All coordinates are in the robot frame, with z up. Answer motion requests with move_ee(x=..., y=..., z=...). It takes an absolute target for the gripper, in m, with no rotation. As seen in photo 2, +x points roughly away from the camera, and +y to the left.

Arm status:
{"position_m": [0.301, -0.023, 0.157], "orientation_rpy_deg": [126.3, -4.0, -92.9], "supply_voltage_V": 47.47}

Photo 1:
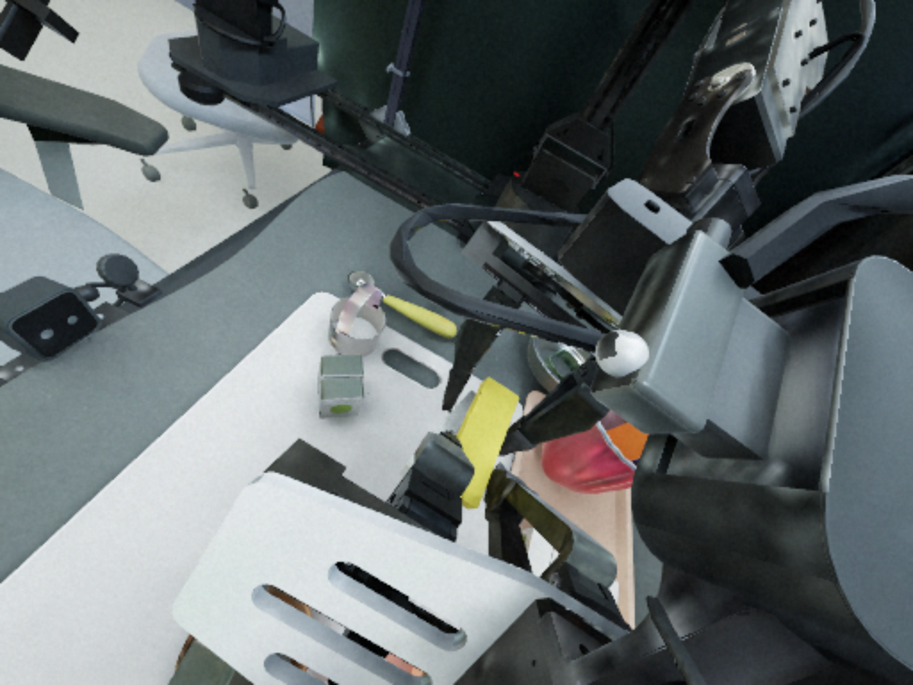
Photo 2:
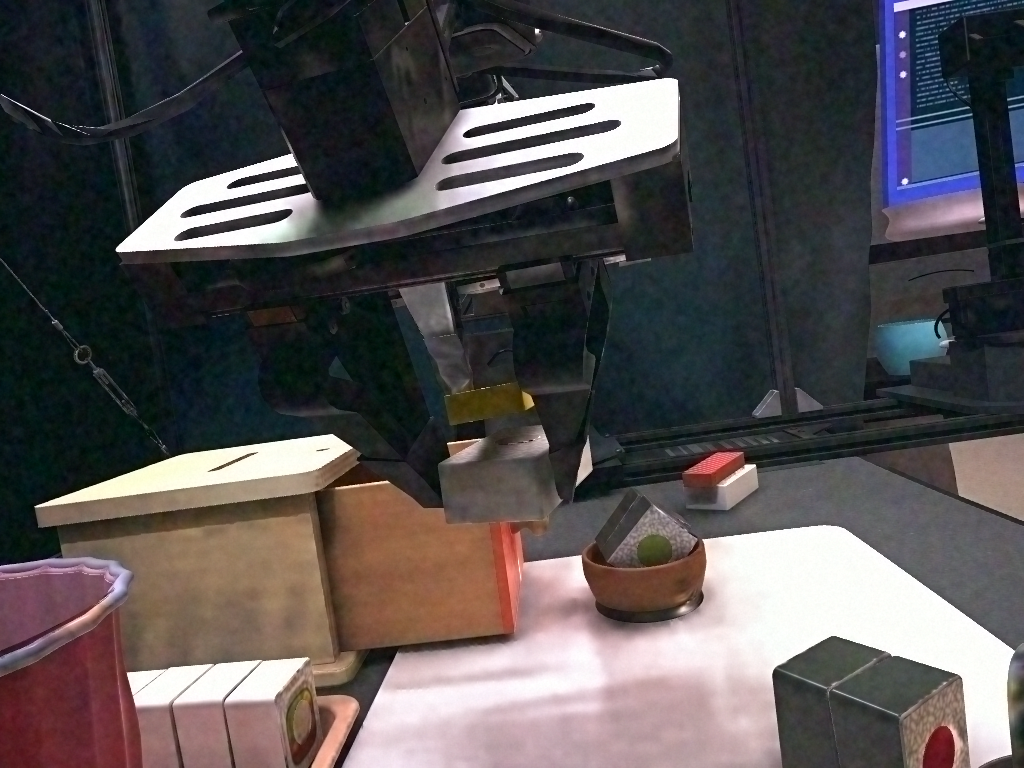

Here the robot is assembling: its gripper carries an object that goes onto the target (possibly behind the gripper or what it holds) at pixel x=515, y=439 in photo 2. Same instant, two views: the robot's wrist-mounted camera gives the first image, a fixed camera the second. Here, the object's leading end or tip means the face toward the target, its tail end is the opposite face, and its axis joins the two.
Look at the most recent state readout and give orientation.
[126.3, -4.0, -92.9]
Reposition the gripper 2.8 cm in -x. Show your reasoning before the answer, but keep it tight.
Now at [0.301, -0.023, 0.157]
Move by [-0.028, 0.000, 0.000]
x: 0.301 - 0.028 = 0.273
y: -0.023 + 0.000 = -0.023
z: 0.157 + 0.000 = 0.157
Final answer: move_ee(x=0.273, y=-0.023, z=0.157)
